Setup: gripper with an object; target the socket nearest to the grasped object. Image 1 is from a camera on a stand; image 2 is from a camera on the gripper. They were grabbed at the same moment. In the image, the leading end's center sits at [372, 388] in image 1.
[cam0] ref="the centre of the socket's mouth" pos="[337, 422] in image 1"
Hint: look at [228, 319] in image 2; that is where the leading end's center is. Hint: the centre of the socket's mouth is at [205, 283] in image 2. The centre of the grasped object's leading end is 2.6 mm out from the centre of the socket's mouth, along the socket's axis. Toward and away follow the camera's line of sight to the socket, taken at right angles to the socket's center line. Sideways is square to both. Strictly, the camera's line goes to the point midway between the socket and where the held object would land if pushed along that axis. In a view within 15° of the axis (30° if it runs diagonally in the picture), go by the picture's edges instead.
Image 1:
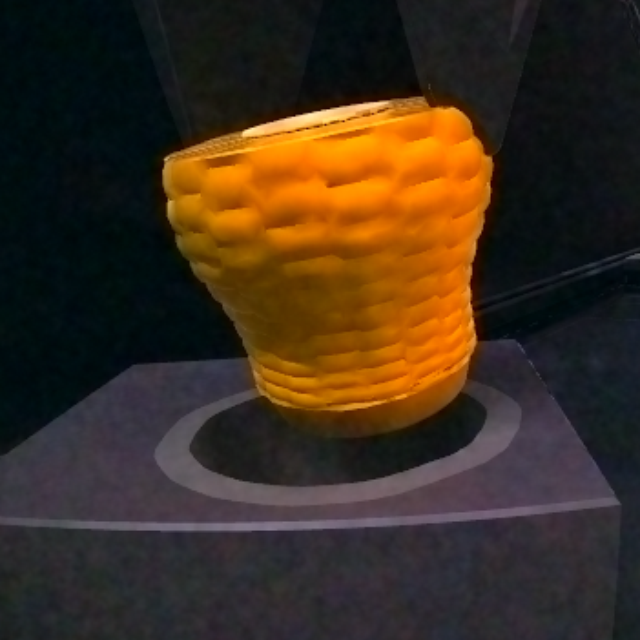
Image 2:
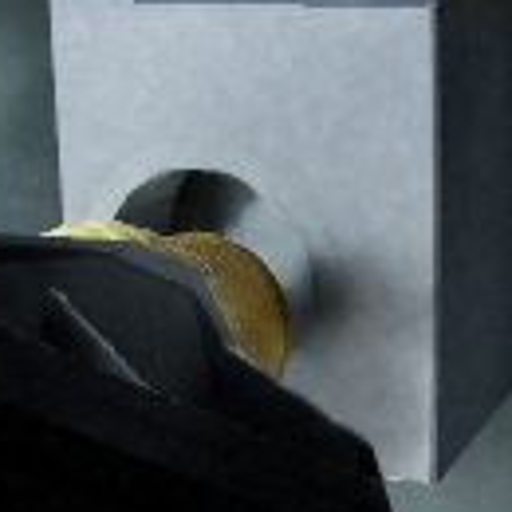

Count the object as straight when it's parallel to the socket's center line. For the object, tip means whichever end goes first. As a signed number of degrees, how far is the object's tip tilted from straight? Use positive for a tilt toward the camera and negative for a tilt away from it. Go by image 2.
+6°

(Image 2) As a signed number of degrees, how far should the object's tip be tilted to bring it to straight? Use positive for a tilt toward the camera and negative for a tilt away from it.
-6°

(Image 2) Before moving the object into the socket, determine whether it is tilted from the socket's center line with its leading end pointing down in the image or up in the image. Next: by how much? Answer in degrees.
11° down

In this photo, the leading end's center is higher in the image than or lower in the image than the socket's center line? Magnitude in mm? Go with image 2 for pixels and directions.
6.7 mm lower

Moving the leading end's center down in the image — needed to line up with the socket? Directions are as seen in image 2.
No

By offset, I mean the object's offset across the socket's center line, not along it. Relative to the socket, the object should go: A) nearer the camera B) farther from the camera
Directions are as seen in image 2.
B

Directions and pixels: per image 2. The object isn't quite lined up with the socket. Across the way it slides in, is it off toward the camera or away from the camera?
toward
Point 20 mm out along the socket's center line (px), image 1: [320, 264]
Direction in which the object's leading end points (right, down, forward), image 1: [0.16, 0.92, 0.36]
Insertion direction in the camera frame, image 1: [0.07, 0.98, 0.19]
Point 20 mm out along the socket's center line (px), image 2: [139, 323]
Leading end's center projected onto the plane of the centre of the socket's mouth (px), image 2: [235, 314]
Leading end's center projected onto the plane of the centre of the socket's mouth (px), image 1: [374, 406]
